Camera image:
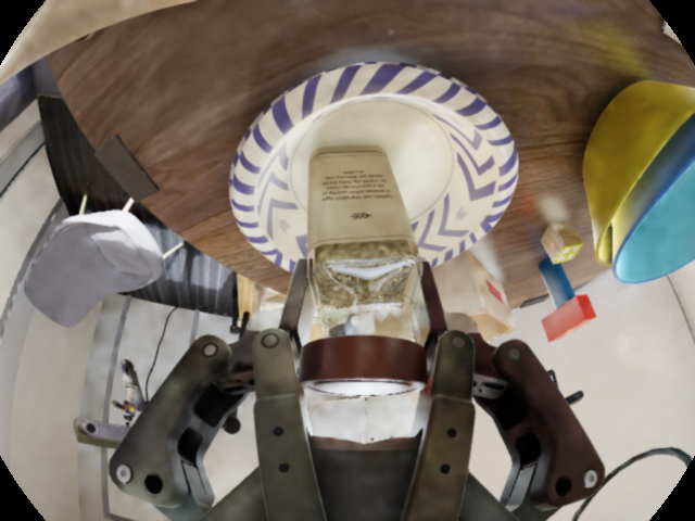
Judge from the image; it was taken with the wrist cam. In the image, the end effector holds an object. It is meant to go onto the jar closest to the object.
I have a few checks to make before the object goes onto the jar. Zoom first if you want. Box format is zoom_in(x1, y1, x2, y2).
zoom_in(250, 210, 490, 450)
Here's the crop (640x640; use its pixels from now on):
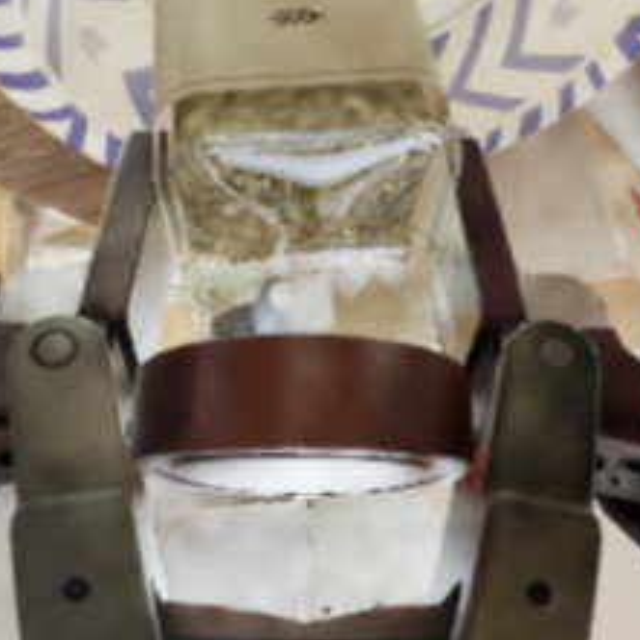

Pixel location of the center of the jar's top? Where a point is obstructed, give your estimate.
[326, 369]

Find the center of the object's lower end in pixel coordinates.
[302, 386]

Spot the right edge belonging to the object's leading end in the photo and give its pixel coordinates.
[468, 381]

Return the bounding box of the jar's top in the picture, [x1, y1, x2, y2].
[191, 321, 457, 403]

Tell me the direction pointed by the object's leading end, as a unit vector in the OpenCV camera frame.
[0.04, -0.82, 0.57]

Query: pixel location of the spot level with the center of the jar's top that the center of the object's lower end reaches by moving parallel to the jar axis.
[299, 359]

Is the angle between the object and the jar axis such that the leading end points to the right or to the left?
Right

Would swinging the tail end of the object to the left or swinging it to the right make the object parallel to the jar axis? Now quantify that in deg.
Right, 7.1 degrees

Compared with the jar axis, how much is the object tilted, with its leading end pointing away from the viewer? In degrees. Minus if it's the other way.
0.8

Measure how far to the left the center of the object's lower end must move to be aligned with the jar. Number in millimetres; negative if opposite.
-3

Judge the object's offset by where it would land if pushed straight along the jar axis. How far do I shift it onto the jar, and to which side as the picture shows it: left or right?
3 mm to the right

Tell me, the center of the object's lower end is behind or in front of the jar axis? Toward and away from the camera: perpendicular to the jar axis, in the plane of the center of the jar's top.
In front

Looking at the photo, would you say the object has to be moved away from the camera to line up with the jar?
Yes
